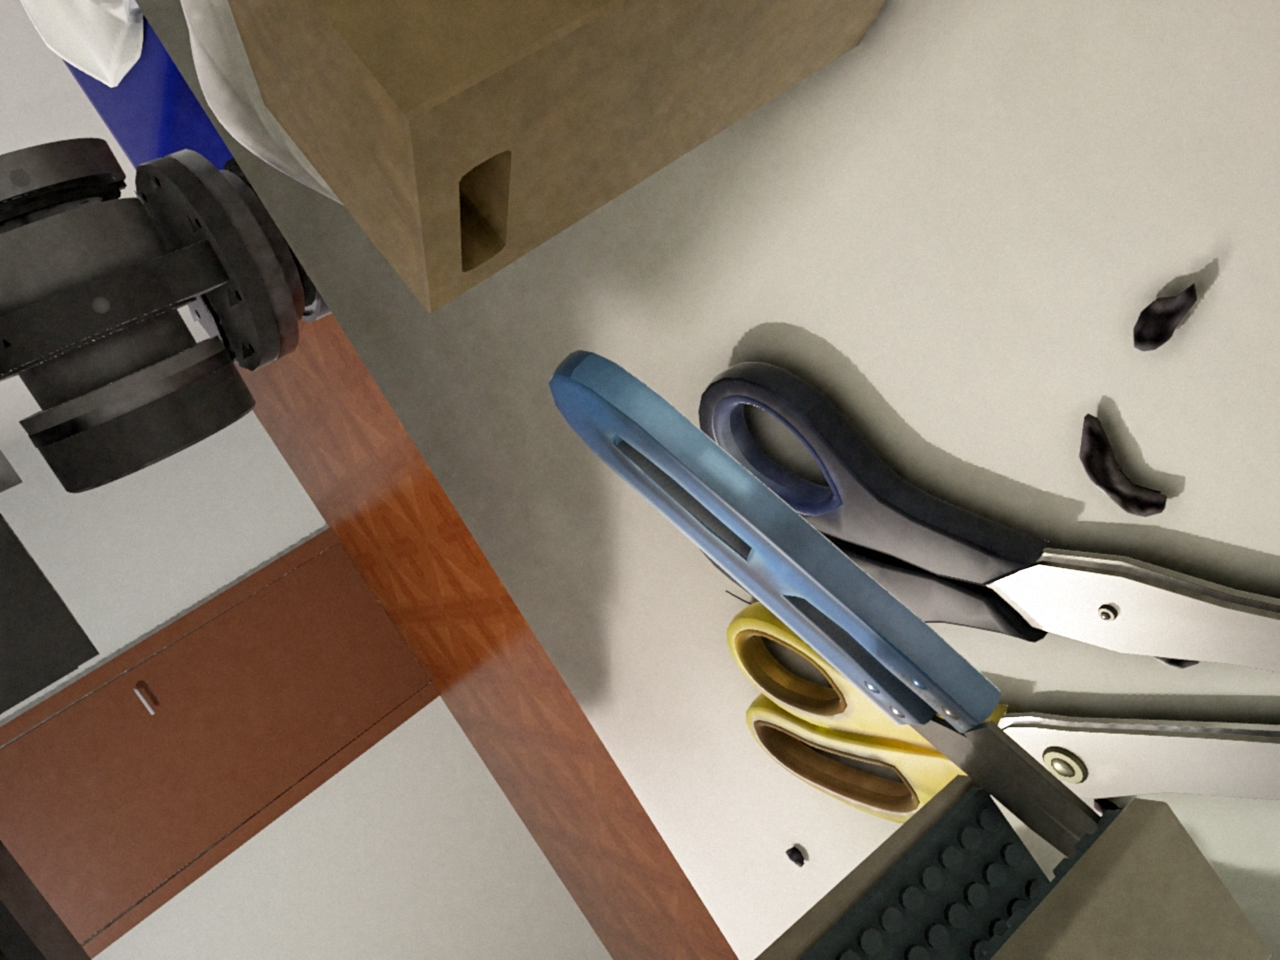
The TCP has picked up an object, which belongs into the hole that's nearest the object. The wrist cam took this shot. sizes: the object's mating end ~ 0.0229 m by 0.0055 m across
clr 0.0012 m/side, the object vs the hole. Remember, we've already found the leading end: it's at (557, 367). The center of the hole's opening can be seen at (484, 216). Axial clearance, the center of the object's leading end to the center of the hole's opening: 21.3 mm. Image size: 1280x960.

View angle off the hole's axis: 66°
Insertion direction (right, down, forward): [-0.62, -0.78, 0.09]
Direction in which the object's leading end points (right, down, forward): [-0.75, -0.66, 0.05]
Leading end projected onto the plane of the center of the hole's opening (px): (462, 248)
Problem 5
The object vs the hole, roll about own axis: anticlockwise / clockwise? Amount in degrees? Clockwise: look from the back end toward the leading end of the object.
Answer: Anticlockwise, 1°
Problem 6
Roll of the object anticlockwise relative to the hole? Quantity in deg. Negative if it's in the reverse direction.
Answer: 1
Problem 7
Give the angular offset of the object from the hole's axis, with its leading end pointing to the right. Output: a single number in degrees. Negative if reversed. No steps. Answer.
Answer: -10
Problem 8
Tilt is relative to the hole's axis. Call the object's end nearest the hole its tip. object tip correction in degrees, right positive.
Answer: 10
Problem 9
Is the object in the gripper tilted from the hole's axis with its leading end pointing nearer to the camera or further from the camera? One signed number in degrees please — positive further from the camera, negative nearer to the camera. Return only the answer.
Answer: -3
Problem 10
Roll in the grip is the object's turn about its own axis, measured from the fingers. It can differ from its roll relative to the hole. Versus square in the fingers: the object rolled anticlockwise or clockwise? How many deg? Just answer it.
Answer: Anticlockwise, 4°
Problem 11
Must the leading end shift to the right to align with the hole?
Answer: Yes
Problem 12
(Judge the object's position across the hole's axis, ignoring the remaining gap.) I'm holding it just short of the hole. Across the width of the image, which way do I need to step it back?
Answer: To the right.
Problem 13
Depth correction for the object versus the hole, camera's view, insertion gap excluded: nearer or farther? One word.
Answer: nearer
